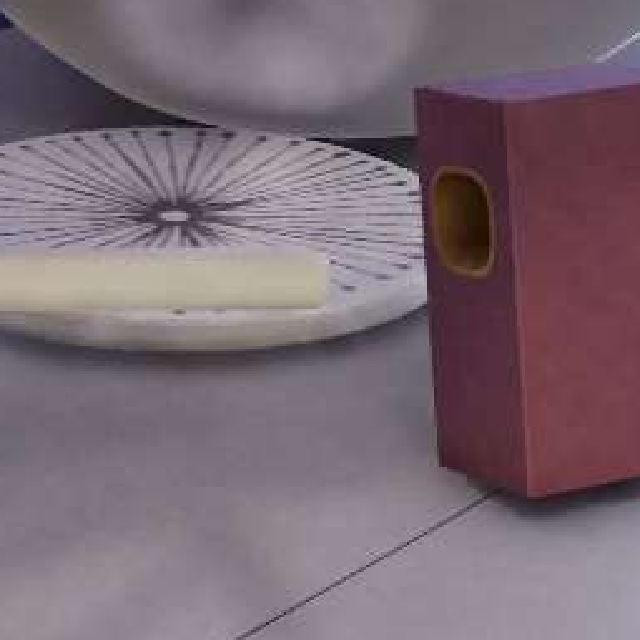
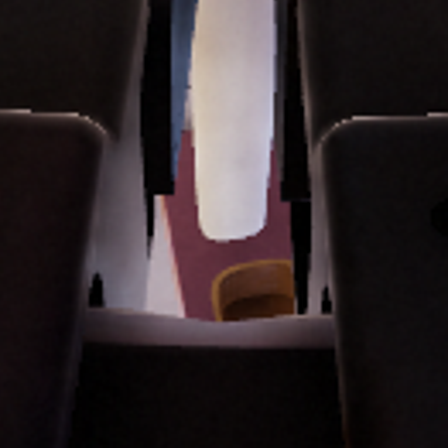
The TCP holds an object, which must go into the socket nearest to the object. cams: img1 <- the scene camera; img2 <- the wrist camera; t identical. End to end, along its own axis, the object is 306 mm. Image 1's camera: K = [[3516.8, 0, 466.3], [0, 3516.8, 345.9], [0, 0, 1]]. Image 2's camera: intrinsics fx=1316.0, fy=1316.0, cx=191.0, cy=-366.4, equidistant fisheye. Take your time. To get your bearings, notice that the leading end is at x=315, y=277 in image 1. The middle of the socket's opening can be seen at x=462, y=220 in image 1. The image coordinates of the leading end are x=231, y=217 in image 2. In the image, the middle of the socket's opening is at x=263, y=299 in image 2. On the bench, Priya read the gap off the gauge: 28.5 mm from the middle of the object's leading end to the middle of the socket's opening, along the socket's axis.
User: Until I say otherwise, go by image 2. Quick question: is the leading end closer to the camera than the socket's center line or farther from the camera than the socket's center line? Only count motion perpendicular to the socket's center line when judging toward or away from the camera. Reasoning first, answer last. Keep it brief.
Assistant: Image 2: leading end at x=231, y=217, socket at x=263, y=299
Image 1: leading end at x=315, y=277, socket at x=462, y=220
Let g be the gap along the axis, d the offset away from image 2's camera, and s the offset to the right in image 2
s ≈ -5.6 mm
In image 2 it looks 14.5 mm out along the axis: 0.42 g + 0.91 d + 0.02 s = 14.5
In image 1 it looks 22.9 mm out along the axis: 0.87 g + 0.18 d + 0.45 s = 22.9
Solving: g = 28.6 mm, d = 2.8 mm
Answer: Farther

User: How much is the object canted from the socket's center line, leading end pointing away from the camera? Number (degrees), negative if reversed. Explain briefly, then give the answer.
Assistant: If it were straight, the object would be seen about 28° from end-on
It's seen about 21° from end-on
Its tail end leans 28 - 21 = 7° closer to the camera, so its leading end points farther from the camera
Answer: 7

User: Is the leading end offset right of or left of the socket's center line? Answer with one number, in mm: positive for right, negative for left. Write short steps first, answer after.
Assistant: Leading end at x=231, y=217, socket at x=263, y=299
Gap along the axis ≈ 28.5 mm
Pushed straight in, it lands at x=233, y=285
Its miss has a component of 29.8 px left
Scale that way ≈ 5.29 px/mm
Offset = 29.8 / 5.29 = 5.6 mm
Answer: -5.6
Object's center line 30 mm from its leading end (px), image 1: x=133, y=284
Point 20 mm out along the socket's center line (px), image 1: x=348, y=239
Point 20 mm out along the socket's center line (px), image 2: x=263, y=253
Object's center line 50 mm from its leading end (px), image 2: x=230, y=91
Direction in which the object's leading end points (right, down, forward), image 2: [0.03, 0.73, 0.69]
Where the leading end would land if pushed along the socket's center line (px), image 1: x=480, y=250

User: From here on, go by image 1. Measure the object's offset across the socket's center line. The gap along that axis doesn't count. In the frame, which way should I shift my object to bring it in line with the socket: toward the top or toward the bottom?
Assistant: top
